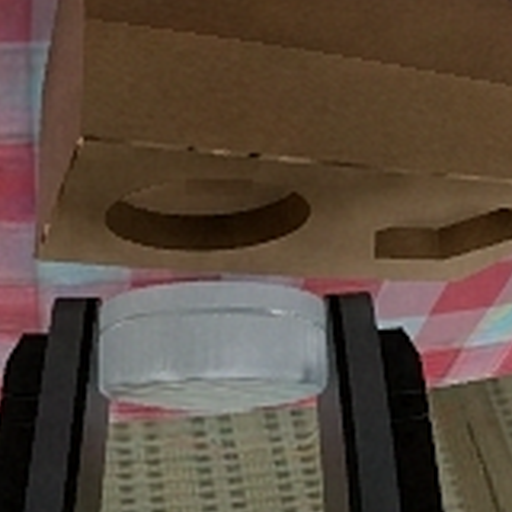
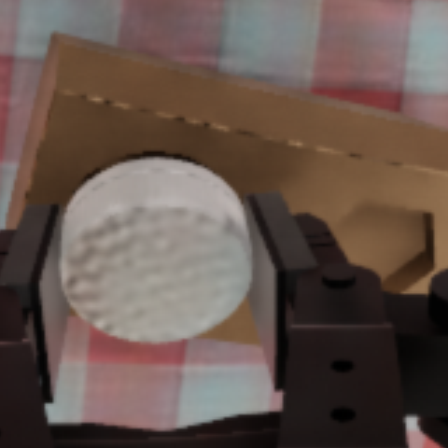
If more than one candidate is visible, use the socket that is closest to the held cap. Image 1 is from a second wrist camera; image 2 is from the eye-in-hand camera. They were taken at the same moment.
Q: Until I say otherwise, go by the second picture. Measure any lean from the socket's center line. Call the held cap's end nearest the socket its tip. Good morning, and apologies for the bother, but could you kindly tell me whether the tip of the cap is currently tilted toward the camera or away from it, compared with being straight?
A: Away
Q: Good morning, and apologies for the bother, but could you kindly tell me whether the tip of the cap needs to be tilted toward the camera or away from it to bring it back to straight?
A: Toward
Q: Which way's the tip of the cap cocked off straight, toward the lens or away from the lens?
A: Away
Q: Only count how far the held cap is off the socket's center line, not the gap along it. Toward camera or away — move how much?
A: 14.0 mm away from the camera.
